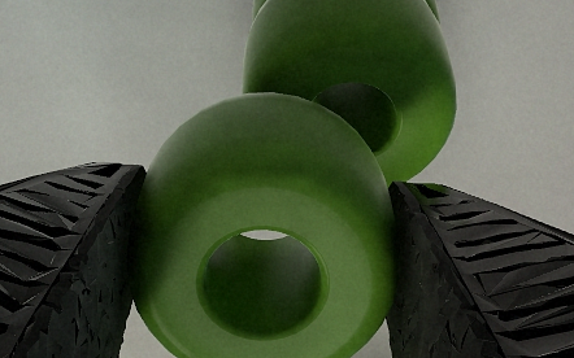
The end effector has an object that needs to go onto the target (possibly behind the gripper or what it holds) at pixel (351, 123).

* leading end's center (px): [265, 194]
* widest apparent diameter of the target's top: 205 px
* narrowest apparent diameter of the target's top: 165 px
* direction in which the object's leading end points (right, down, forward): [0.00, -0.38, 0.93]
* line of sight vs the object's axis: 27°
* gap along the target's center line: 12.4 mm
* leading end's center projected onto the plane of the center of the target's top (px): [266, 131]
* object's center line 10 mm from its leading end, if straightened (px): [264, 254]
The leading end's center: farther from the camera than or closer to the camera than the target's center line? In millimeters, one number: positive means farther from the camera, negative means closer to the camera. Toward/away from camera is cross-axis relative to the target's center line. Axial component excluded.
+0.6
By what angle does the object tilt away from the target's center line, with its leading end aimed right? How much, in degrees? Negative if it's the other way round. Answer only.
0
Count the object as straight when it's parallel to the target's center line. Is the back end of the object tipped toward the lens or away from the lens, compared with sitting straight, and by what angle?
Toward the lens, 13°
